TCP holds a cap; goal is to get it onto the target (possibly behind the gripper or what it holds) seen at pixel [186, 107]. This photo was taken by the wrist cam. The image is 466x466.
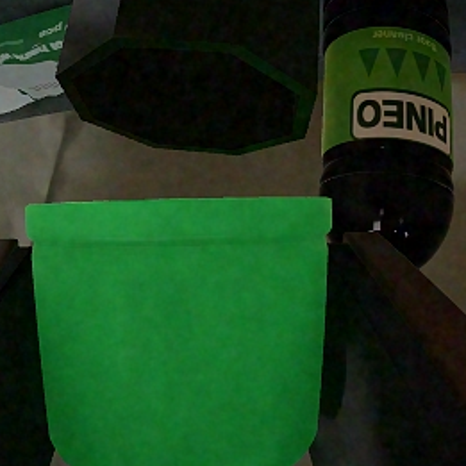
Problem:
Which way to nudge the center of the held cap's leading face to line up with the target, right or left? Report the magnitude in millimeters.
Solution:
0.4 mm left
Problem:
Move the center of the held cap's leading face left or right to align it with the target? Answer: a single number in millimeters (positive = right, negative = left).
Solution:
-0.4
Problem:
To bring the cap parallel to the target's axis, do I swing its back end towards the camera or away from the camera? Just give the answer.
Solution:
towards
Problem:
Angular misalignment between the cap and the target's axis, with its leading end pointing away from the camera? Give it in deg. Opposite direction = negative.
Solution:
-16
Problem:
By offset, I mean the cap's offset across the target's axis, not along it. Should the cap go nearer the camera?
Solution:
Yes
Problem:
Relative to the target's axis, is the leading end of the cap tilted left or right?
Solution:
left
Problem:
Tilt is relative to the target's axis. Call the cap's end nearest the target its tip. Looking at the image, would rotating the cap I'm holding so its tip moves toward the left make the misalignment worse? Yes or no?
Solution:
Yes
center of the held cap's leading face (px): [178, 198]
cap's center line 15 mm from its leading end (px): [181, 345]
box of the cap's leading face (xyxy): [25, 197, 331, 204]
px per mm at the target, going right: 10.7
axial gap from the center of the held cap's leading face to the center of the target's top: 7.3 mm
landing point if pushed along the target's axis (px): [187, 131]
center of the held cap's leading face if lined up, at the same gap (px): [176, 180]
